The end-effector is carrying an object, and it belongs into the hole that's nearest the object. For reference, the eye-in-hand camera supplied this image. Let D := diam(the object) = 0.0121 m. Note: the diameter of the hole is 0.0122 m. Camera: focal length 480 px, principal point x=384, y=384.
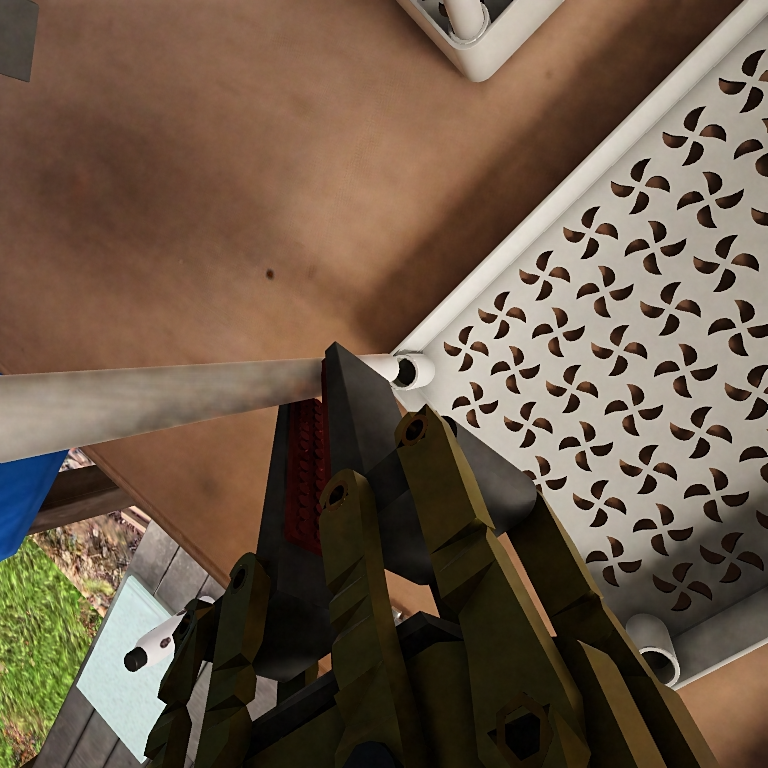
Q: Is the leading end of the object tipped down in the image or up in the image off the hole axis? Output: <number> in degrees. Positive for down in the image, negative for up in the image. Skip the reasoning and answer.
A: -1
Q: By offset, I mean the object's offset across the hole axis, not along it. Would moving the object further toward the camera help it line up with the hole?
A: Yes
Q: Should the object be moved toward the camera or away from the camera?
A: toward the camera
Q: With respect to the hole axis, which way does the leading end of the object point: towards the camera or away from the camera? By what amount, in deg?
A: 0°
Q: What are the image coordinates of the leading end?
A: x=385, y=368
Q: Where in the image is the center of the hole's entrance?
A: x=401, y=372
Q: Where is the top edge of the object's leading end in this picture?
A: x=384, y=353
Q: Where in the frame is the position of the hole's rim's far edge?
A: x=388, y=373
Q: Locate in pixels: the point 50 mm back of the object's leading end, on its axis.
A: x=328, y=375
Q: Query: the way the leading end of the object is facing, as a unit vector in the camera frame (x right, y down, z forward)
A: [0.37, -0.08, 0.92]
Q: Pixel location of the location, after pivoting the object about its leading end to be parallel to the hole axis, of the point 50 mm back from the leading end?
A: x=327, y=373
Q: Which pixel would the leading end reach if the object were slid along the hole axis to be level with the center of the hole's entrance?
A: x=394, y=367
